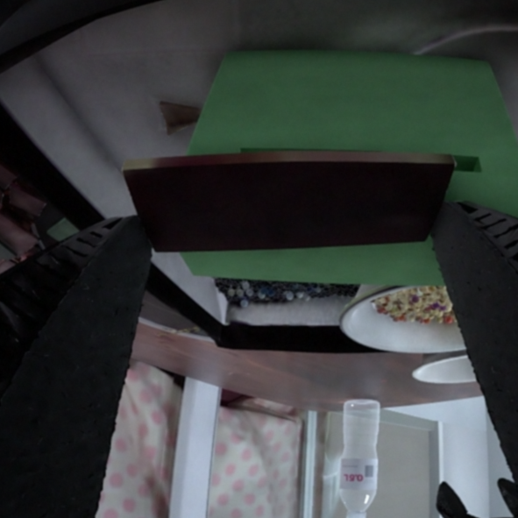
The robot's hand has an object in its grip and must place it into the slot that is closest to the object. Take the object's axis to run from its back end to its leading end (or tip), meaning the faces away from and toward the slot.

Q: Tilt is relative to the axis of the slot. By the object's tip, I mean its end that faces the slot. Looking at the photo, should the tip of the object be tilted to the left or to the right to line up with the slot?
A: To the right.
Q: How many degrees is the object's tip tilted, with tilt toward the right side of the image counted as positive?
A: -4°
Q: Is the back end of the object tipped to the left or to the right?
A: right
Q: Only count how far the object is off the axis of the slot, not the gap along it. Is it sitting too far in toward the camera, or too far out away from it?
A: Too far in toward the camera
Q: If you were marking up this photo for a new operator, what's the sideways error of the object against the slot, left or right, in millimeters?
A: Left, 17 mm
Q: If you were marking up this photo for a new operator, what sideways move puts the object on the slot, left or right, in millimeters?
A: Right, 17 mm
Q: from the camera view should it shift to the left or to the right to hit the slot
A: to the right
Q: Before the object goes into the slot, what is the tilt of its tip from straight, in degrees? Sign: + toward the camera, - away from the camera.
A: +7°
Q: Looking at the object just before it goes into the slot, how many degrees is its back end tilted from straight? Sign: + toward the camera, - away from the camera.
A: -7°
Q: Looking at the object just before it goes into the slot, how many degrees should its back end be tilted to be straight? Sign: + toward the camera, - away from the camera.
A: +7°
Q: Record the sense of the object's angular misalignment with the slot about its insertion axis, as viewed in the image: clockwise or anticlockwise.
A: anticlockwise
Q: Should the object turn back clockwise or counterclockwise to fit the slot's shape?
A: clockwise
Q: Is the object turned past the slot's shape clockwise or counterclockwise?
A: counterclockwise
